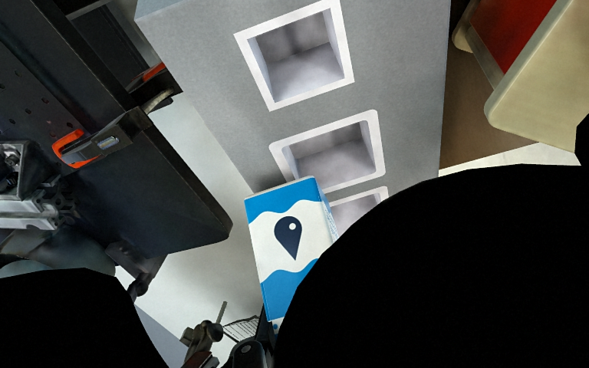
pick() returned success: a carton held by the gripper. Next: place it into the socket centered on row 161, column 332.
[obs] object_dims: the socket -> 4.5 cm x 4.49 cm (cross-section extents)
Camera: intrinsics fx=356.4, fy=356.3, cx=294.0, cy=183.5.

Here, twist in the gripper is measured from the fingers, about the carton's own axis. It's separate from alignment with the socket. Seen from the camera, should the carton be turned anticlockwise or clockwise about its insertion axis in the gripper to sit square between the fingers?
Clockwise
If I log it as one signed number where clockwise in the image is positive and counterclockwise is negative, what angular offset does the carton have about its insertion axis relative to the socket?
-2°
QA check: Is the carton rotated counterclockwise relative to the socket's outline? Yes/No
Yes
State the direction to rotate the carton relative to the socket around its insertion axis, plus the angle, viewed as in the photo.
clockwise, 2°
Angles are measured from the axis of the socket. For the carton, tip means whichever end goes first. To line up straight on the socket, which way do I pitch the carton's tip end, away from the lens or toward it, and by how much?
Away from the lens, 11°
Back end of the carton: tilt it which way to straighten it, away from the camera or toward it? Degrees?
Toward the camera, 11°
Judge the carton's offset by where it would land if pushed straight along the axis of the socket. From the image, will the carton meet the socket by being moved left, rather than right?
No
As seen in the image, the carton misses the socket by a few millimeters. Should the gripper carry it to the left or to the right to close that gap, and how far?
To the right, 29 mm
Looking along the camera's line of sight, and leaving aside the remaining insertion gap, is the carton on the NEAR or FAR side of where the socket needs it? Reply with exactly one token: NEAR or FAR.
FAR
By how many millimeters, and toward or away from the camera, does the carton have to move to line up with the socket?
13 mm toward the camera.
